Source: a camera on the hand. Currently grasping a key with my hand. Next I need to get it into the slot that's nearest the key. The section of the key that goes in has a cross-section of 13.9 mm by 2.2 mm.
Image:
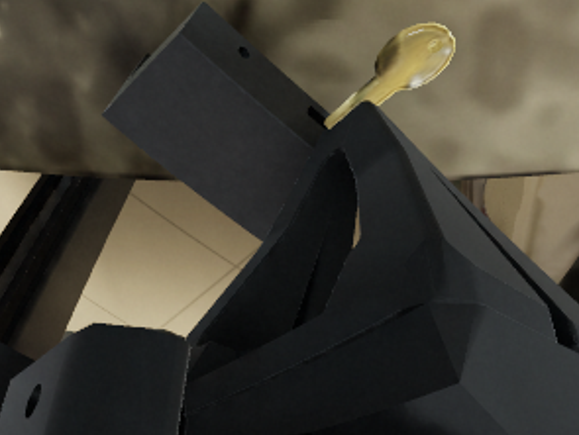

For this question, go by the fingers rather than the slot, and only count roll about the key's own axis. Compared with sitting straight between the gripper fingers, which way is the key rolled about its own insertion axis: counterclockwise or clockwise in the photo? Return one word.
counterclockwise
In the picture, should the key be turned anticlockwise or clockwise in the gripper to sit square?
clockwise
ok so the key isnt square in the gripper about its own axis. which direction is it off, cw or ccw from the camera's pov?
ccw
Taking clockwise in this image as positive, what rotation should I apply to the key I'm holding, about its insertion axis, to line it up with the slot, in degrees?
+32°
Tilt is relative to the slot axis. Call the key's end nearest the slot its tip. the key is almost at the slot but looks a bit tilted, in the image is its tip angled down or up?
its tip is angled down.
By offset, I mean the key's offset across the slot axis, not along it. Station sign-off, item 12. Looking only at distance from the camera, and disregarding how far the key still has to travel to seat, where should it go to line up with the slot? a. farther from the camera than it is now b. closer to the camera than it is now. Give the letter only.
a
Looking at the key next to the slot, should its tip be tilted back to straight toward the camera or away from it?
Its tip should be tilted back away from the camera.
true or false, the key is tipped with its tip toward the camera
true
